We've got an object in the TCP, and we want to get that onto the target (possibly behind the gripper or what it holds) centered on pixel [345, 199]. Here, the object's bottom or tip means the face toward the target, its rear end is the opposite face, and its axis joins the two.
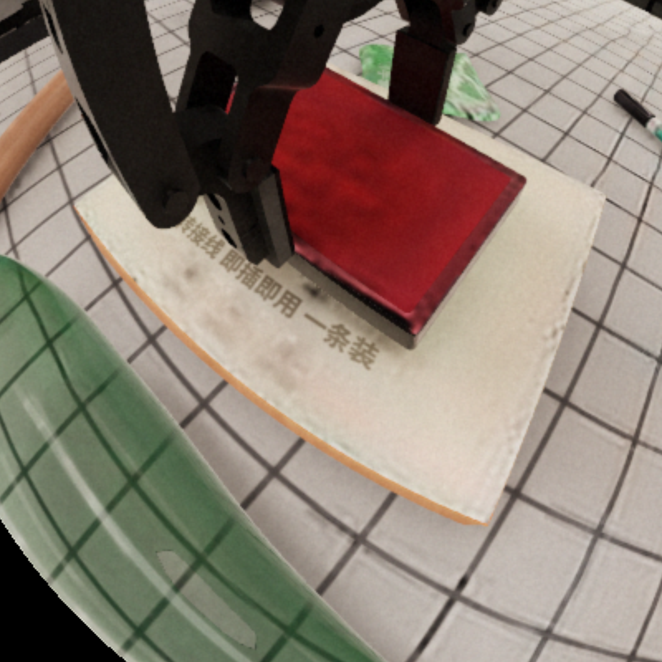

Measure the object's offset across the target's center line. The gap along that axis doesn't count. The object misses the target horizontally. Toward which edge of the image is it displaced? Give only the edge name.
left
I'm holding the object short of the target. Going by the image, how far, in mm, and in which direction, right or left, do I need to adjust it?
5.2 mm, right
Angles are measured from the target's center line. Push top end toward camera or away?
away
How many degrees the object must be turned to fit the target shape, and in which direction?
4° counterclockwise
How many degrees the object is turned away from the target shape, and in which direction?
4° clockwise
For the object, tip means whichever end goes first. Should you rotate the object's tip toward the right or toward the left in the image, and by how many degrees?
Toward the left, 2°
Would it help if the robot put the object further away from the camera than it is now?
Yes
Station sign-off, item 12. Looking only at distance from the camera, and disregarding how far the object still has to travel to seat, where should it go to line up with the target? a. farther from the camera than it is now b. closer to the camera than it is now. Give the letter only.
a
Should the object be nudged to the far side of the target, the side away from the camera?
Yes
